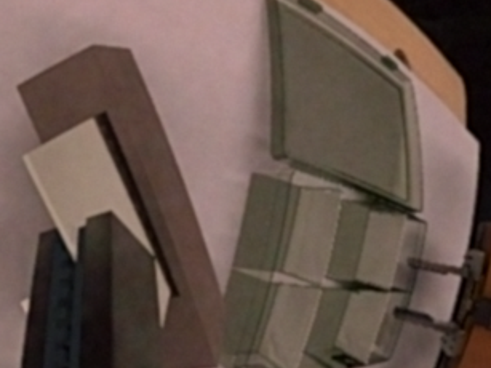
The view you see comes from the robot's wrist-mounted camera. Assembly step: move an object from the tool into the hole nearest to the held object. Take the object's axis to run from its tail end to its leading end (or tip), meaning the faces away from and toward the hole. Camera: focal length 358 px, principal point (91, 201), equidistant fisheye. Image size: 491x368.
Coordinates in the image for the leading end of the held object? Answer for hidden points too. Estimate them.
(134, 213)
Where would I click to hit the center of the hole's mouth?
(141, 212)
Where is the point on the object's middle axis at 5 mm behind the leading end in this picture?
(130, 220)
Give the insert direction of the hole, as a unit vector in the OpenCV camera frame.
[0.38, -0.36, 0.85]
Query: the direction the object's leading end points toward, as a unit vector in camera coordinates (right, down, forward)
[0.30, -0.40, 0.87]
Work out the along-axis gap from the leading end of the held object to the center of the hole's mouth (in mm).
3.3
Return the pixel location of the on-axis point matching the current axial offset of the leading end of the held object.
(138, 216)
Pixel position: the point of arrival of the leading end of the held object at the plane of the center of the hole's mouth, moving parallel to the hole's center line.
(137, 208)
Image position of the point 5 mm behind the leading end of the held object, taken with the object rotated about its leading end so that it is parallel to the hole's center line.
(129, 219)
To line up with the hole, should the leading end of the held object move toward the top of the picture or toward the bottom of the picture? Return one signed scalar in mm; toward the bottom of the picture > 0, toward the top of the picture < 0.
0.9
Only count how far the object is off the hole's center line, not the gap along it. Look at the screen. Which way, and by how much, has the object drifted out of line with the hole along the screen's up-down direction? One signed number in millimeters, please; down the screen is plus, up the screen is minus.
-0.9 mm
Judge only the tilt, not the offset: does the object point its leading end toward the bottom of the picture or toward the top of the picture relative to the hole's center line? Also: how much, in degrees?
2° up
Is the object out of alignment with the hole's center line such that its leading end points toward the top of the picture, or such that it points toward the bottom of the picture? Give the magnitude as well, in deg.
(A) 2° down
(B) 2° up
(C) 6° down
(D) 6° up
B
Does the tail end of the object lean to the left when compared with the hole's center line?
No
